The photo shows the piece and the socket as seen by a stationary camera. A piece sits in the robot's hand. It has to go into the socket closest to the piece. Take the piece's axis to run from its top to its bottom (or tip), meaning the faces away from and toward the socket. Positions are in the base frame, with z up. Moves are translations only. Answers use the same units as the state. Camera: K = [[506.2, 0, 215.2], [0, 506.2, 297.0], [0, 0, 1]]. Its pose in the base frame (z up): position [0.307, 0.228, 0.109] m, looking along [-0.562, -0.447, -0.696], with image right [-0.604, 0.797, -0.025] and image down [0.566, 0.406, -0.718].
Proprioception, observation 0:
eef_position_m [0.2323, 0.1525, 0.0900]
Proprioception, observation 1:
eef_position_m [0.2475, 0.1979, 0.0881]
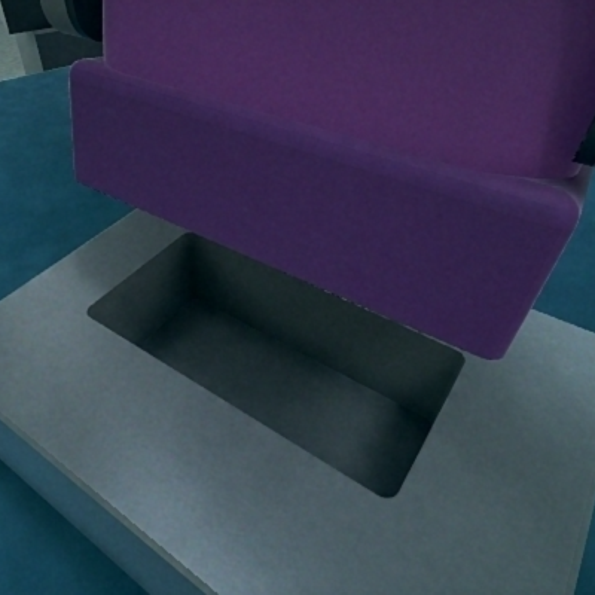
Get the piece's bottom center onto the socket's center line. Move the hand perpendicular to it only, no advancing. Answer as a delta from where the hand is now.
[-0.0004, -0.0044, 0.0000]
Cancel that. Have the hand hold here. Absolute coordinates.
[0.2475, 0.1979, 0.0881]
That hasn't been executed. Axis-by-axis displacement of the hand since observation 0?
[0.0152, 0.0454, -0.0019]
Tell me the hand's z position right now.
0.0881 m
